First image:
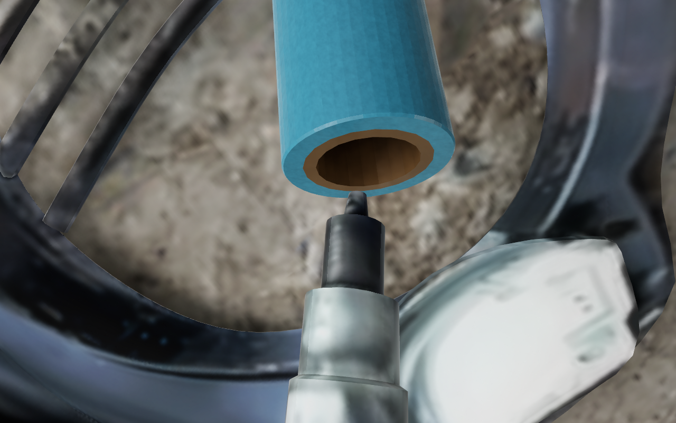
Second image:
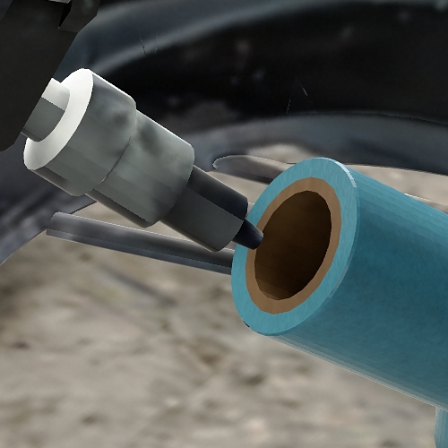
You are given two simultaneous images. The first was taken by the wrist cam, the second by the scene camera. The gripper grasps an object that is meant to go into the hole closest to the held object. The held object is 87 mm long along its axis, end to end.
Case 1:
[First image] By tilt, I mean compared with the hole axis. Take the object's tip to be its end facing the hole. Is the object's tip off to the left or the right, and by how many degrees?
The right, 8°
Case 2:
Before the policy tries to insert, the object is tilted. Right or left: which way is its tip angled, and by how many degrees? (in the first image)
Right, 8 degrees
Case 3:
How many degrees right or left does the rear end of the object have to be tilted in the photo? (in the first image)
8° right.
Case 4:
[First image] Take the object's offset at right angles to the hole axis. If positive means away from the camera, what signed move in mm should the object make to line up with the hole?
-3 mm
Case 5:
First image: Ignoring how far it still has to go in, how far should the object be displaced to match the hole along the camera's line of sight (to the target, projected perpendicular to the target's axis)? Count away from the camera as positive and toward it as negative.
-3 mm
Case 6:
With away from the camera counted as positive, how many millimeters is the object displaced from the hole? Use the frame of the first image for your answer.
3 mm
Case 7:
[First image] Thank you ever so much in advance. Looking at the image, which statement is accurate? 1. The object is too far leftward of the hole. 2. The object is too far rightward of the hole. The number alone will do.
1
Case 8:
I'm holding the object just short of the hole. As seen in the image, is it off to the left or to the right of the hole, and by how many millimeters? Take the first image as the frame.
To the left, 3 mm
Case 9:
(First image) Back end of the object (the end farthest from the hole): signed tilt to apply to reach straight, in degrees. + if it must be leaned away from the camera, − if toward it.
5°
